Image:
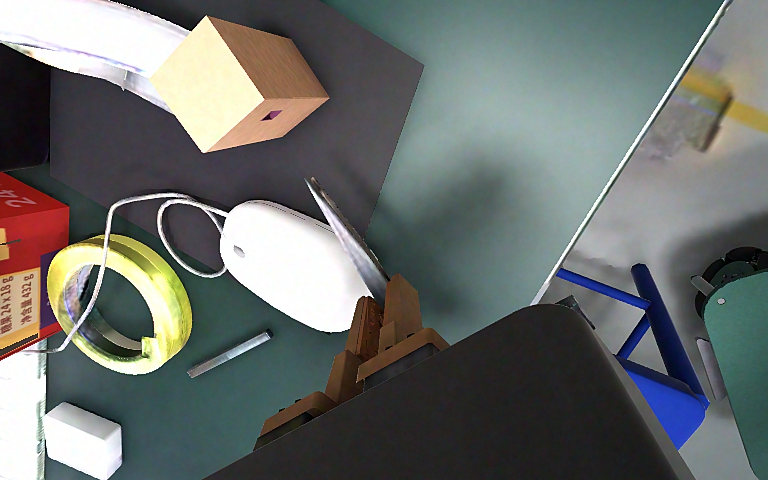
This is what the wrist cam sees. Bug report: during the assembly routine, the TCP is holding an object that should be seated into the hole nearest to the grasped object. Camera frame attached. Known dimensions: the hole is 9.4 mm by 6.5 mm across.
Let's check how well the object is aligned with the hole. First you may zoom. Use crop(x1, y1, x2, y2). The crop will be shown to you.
crop(210, 100, 370, 260)
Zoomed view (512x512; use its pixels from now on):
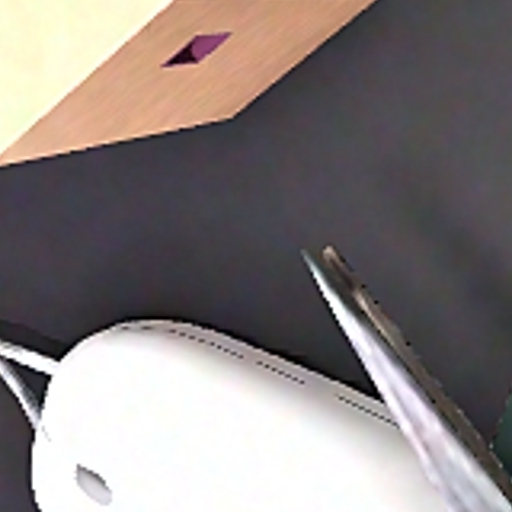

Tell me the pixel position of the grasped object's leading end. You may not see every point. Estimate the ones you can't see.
[317, 248]

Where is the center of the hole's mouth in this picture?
[197, 49]

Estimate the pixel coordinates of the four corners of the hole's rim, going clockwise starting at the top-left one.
[164, 65], [196, 37], [229, 35], [198, 61]

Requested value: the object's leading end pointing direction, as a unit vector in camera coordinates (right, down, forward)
[-0.56, -0.83, 0.06]

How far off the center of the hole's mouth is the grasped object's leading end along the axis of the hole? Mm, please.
32.3 mm

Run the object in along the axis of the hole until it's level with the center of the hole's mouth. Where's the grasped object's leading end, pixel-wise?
[182, 53]

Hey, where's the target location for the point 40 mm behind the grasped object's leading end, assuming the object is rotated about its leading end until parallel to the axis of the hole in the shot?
[475, 475]

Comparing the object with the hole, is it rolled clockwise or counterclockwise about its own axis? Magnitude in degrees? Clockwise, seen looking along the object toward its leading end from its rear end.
Hard to tell from this view: probably between 11° clockwise and 20° counterclockwise. A closer look or another angle would help.

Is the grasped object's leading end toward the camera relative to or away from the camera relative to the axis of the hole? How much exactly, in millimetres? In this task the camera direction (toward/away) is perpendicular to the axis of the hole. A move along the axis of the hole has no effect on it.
Toward, 2.8 mm

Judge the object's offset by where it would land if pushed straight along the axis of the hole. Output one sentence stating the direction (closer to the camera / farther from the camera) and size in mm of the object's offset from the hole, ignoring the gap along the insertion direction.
The object is 2.8 mm closer to the camera.

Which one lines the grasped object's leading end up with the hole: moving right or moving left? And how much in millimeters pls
Right, 2.1 mm

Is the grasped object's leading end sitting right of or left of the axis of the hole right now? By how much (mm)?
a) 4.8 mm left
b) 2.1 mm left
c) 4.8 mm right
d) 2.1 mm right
b

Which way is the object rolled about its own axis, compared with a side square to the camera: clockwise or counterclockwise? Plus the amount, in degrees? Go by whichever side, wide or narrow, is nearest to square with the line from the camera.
Hard to tell from this view: probably between 13° counterclockwise and 44° counterclockwise. I'd look again from closer, or from another side.

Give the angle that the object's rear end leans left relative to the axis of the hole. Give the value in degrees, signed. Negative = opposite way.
1

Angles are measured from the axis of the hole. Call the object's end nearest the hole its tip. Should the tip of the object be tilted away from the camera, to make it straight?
No
